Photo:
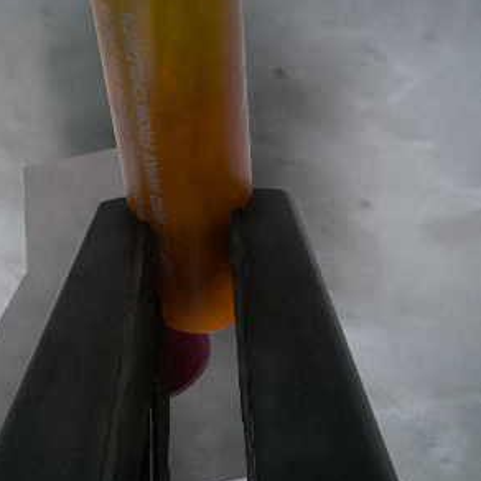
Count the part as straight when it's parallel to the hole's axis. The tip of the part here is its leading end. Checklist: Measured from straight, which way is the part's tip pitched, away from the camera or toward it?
The tip is pitched 4.6° away from the camera.

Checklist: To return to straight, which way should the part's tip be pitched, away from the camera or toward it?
The tip should be pitched 4.6° toward the camera.

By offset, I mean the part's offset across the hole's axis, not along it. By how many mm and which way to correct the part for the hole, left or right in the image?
5.9 mm left

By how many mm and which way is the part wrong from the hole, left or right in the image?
5.9 mm right

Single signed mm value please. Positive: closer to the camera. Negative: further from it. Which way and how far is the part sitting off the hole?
4.1
